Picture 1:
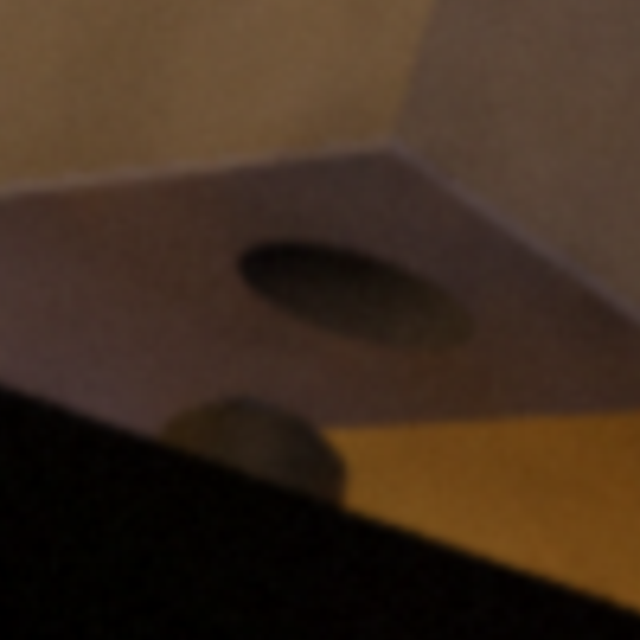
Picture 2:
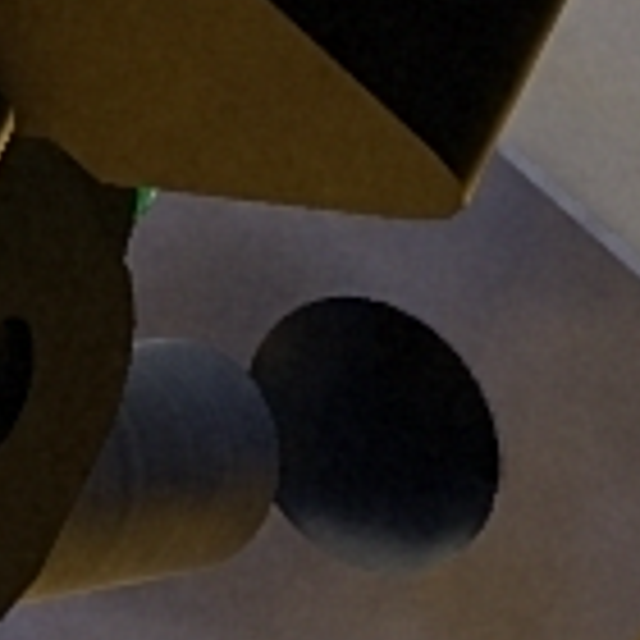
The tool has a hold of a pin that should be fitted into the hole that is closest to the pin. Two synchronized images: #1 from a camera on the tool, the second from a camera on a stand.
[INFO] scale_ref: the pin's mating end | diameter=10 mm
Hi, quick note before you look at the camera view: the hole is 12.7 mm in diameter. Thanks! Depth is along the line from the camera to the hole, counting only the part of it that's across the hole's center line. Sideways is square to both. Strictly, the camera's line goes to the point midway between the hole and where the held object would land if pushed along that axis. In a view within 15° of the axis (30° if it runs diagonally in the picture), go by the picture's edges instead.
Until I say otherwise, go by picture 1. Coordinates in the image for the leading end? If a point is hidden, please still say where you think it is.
(257, 439)
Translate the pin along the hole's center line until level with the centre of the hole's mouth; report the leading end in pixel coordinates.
(311, 265)
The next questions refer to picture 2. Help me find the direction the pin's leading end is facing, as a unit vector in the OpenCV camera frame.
[0.46, -0.09, 0.88]
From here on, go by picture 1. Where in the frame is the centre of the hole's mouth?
(355, 297)
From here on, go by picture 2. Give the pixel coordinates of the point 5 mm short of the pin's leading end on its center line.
(135, 462)
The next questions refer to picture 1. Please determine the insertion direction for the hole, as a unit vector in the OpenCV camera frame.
[0.30, -0.88, 0.36]
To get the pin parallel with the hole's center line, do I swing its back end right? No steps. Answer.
No
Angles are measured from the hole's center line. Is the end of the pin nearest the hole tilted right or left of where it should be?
left
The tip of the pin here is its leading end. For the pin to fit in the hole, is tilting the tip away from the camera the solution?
No
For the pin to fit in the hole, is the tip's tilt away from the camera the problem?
Yes
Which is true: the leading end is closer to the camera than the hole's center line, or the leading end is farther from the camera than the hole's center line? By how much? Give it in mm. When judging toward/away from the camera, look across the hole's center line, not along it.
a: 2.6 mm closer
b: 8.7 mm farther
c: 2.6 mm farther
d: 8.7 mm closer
a
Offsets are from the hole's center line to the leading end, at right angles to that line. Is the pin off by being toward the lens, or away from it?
Toward the lens, 2.6 mm.
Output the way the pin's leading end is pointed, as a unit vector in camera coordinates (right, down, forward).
[0.22, -0.77, 0.60]
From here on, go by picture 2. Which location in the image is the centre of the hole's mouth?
(370, 436)
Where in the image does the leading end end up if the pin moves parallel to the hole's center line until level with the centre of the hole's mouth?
(311, 376)
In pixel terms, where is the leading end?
(193, 452)
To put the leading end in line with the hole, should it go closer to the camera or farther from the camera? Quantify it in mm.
Closer, 0.9 mm
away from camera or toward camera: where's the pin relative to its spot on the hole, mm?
away from camera, 0.9 mm
